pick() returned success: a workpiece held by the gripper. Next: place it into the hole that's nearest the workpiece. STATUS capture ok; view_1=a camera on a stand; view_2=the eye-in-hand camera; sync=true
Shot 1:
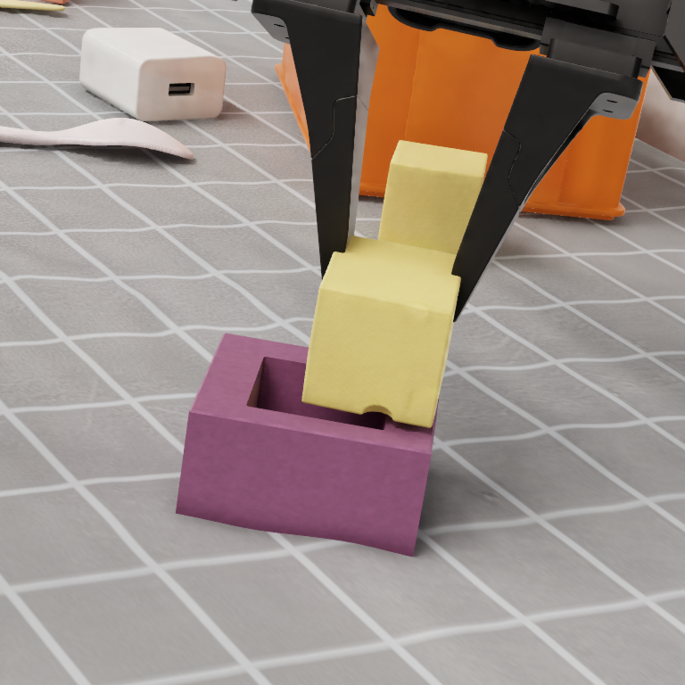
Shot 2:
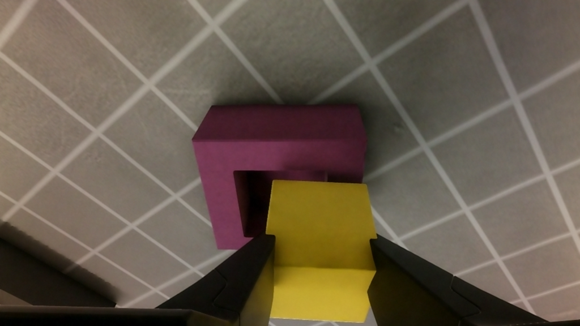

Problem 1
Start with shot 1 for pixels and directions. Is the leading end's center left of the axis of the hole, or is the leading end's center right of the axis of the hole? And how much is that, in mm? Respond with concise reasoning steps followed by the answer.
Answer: Leading end at (375, 386), hole at (322, 392)
Gap along the axis ≈ 3.9 mm
Pushed straight in, it lands at (373, 400)
Its miss has a component of 52.0 px right
Scale that way ≈ 3.75 px/mm
Offset = 52.0 / 3.75 = 13.9 mm
So: right, 13.9 mm

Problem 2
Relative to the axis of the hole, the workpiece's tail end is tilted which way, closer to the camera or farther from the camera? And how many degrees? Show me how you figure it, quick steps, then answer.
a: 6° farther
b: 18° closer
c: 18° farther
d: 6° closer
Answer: If it were straight, the workpiece would be seen about 68° from end-on
It's seen about 62° from end-on
Its tail end leans 68 - 62 = 6° closer to the camera, so its leading end points farther from the camera
So: d

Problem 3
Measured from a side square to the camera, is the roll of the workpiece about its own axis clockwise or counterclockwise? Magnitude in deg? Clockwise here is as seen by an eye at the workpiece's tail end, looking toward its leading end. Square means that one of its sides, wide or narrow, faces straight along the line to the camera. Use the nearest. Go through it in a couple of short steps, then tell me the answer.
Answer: Across its leading end, its midline runs from (312, 374) to (439, 399)
Square to the camera, that would run from (311, 376) to (439, 397)
So it's rolled about 4° clockwise
So: clockwise, 4°

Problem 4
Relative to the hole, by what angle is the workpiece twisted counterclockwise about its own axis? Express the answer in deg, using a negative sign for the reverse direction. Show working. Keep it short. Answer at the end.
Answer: Across its leading end, its midline runs from (312, 374) to (439, 399)
Matched to the hole, that would run from (312, 375) to (439, 397)
So it's rolled about 3° clockwise
So: -3
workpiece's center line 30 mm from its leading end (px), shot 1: (392, 285)
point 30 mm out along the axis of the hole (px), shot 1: (338, 287)
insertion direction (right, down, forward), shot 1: [-0.15, 0.92, 0.35]
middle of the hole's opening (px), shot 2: (282, 207)
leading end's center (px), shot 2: (316, 212)
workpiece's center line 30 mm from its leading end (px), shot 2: (318, 283)
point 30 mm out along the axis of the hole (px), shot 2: (276, 268)
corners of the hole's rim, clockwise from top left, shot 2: (232, 170), (328, 170), (326, 238), (243, 237)
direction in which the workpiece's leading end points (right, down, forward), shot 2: [0.05, -0.65, 0.76]
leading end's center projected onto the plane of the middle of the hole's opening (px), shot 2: (316, 206)
